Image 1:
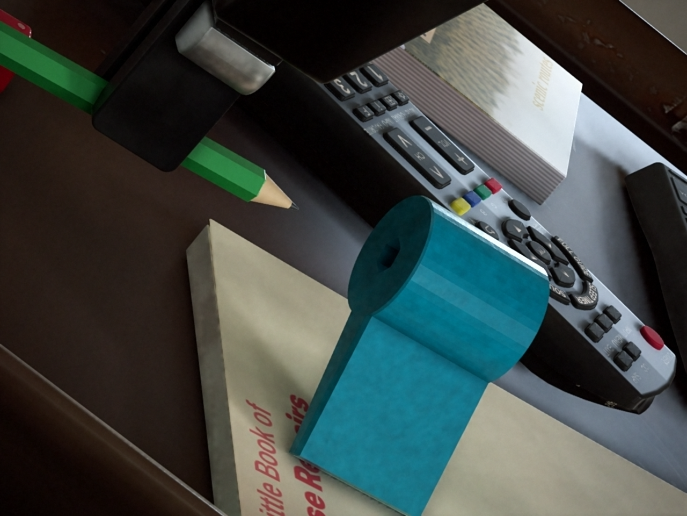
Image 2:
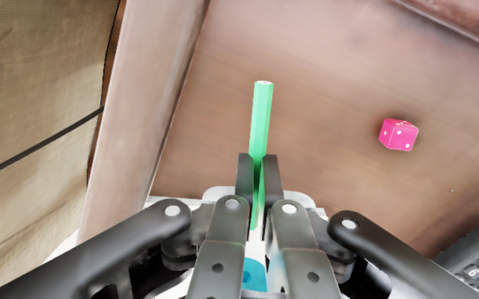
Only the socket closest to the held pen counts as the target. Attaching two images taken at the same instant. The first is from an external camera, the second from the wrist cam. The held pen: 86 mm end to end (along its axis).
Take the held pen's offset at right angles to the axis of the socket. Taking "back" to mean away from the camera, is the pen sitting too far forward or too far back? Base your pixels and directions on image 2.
too far back
